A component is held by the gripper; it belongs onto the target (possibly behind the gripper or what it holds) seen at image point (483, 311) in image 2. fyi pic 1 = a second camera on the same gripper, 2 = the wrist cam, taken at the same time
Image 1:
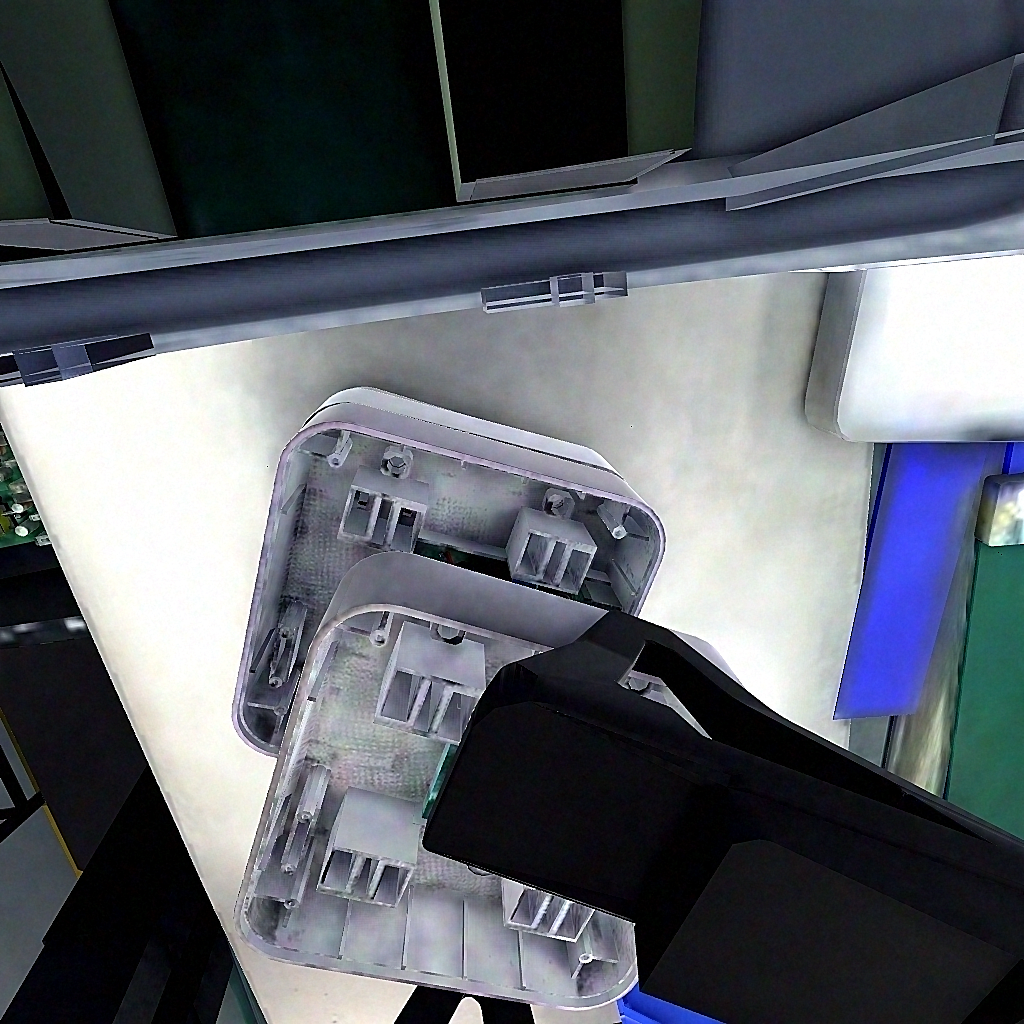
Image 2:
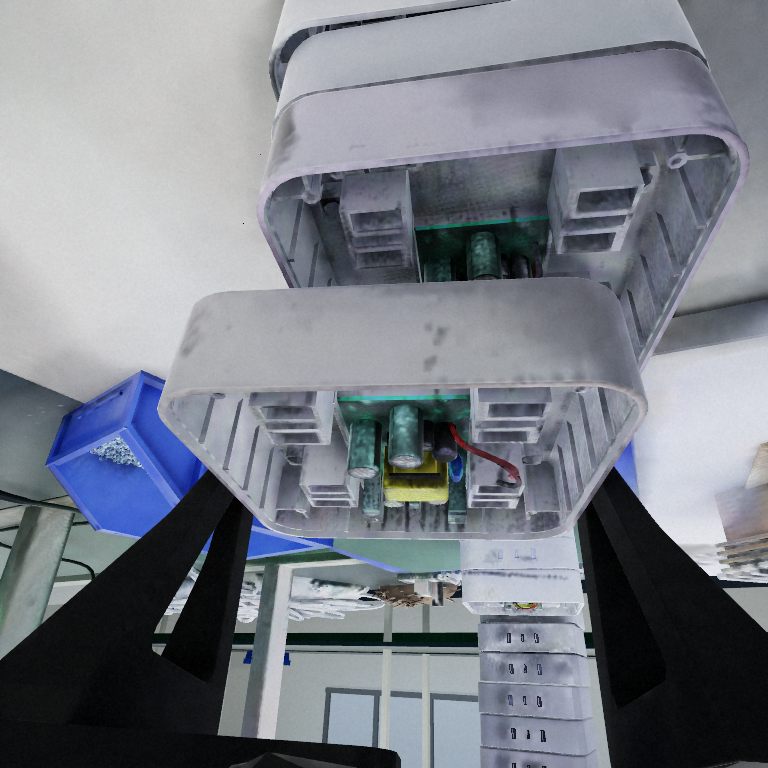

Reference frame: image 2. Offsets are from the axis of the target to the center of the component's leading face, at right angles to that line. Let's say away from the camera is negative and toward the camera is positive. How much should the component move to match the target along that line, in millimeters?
+18.2 mm
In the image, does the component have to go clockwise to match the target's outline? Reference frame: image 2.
No.
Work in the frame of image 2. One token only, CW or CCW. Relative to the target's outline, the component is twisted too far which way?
CW
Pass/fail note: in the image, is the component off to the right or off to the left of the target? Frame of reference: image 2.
Off to the left
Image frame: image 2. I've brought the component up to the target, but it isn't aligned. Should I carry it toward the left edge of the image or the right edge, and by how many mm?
The right edge, 20.6 mm
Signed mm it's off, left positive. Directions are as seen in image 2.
20.6 mm
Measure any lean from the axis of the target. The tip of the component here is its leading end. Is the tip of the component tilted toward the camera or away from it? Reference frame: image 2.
away
